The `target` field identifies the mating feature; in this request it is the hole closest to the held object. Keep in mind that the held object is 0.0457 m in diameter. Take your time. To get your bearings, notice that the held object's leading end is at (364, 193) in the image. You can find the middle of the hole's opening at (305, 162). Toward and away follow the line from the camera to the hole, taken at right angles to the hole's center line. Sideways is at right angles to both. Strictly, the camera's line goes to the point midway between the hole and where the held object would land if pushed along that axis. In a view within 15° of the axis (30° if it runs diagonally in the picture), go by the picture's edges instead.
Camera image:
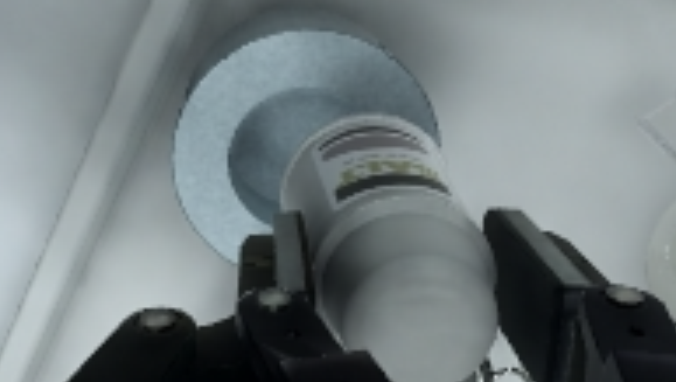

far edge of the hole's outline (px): (328, 229)
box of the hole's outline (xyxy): [227, 87, 382, 233]
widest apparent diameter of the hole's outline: 155 px
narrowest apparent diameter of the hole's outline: 145 px
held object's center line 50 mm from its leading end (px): (402, 283)
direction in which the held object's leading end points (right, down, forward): [0.03, -0.30, 0.95]
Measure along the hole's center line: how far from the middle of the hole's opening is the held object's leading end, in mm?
Can't tell exactly at this size: probably 21 to 45 mm. A closer look would help.
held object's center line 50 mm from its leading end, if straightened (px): (403, 282)
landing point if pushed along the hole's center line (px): (351, 164)
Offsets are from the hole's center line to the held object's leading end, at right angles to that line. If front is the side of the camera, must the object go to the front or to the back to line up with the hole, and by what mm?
To the front, 5.2 mm.
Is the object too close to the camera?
No.
